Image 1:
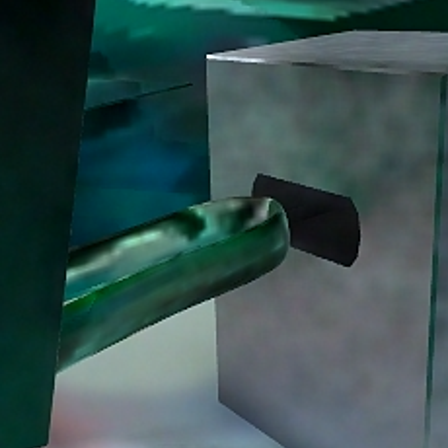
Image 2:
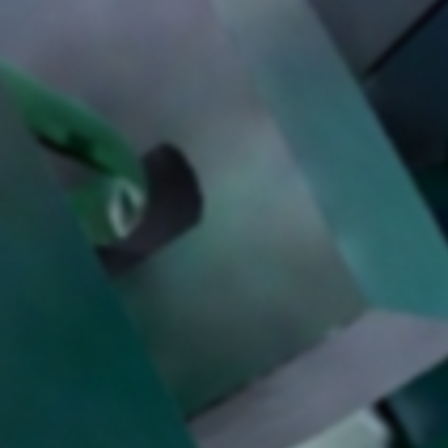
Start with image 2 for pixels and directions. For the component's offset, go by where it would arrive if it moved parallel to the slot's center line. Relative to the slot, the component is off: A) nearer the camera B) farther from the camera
A
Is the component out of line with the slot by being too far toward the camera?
Yes
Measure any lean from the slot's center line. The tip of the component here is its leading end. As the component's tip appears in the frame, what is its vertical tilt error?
Tip tilted down
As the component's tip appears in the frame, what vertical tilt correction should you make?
Tip tilted up
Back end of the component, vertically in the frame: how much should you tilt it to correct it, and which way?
4°, down
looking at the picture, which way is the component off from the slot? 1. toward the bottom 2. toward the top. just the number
2
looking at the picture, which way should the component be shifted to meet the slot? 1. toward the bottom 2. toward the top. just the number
1
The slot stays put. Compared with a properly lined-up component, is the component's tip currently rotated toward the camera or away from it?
The tip is rotated 3° toward the camera.
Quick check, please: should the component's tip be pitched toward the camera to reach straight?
No
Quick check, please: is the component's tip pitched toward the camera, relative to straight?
Yes
